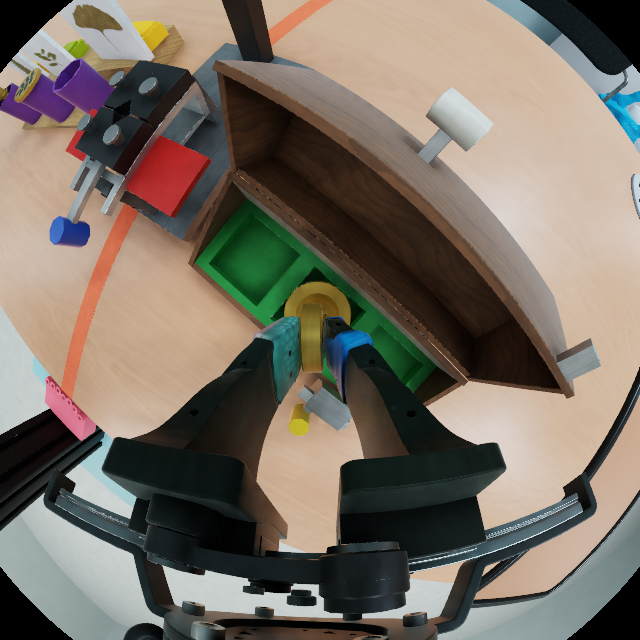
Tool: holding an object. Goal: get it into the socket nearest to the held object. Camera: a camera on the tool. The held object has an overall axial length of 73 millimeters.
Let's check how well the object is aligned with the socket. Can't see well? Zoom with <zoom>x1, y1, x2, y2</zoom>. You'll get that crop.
<zoom>230, 220, 390, 380</zoom>
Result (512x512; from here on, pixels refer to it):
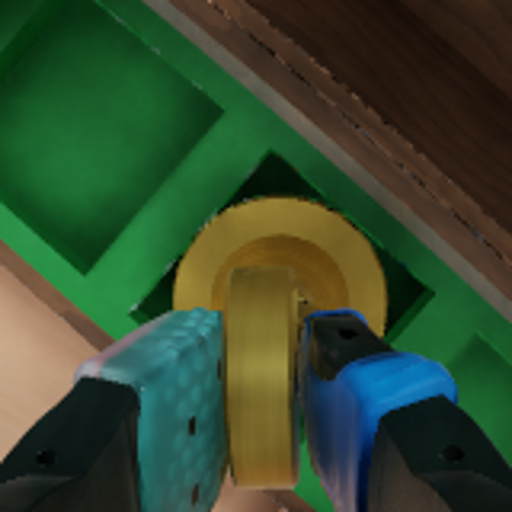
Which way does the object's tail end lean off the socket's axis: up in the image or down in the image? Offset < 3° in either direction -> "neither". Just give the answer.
down
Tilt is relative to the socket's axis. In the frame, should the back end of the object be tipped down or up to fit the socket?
up
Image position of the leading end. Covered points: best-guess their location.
(280, 298)
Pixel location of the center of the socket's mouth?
(281, 303)
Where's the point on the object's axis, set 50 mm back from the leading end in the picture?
(268, 360)
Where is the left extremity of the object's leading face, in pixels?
(177, 298)
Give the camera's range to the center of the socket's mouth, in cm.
17.2 cm
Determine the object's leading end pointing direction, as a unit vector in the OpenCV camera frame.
[0.03, -0.19, 0.98]
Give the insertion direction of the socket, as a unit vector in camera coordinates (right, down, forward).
[0.00, -0.12, 0.99]
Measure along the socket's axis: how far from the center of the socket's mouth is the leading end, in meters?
Hard to tell when looking along the axis: probably 0.000 to 0.017 m. A side view would help.
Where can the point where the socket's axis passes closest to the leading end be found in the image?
(281, 304)
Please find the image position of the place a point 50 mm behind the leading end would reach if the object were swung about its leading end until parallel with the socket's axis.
(277, 334)
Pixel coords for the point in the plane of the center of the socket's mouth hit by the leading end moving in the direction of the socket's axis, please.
(280, 297)
